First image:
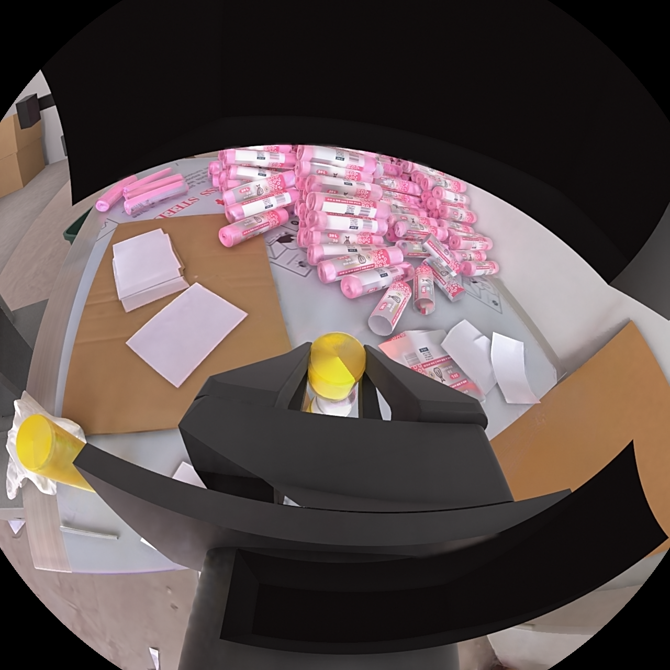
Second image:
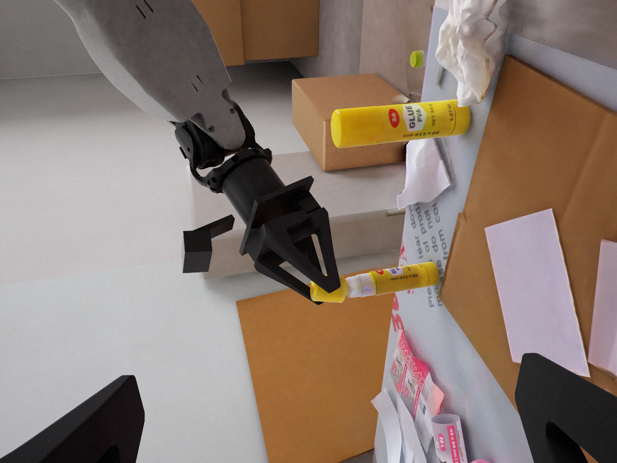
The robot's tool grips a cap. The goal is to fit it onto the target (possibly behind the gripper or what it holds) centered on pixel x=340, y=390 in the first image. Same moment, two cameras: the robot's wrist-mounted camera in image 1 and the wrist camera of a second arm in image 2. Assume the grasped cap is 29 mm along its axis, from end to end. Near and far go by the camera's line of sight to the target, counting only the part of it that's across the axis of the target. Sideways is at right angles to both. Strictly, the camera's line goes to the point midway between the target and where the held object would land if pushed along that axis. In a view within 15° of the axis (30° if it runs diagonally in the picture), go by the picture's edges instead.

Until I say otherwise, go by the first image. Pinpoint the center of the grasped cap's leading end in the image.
(332, 378)

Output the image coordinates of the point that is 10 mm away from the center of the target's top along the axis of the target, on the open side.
(346, 381)

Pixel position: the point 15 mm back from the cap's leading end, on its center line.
(334, 368)

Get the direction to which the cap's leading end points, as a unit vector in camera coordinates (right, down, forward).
[-0.10, 0.47, 0.88]

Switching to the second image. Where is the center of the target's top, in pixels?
(345, 288)

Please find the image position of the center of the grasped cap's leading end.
(342, 289)

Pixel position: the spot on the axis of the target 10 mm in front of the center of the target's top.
(335, 290)

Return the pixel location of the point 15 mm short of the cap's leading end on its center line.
(327, 288)

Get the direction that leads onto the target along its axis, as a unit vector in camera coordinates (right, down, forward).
[0.97, -0.14, 0.21]

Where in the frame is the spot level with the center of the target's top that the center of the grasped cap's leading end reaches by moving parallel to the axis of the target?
(347, 288)

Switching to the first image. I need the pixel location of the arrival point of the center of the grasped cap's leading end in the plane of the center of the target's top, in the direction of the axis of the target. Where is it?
(329, 382)

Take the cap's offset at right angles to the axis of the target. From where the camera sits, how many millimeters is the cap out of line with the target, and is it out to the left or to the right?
7.3 mm, to the left

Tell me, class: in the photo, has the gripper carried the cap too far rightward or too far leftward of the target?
It has carried it too far leftward.

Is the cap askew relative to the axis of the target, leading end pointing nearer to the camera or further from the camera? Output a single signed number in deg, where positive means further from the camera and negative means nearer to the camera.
13.3

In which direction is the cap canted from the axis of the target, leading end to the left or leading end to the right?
right

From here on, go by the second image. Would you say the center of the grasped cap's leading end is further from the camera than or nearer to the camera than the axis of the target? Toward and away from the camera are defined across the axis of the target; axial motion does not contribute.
nearer

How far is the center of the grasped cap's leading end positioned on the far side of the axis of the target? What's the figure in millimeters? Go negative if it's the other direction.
-7.3
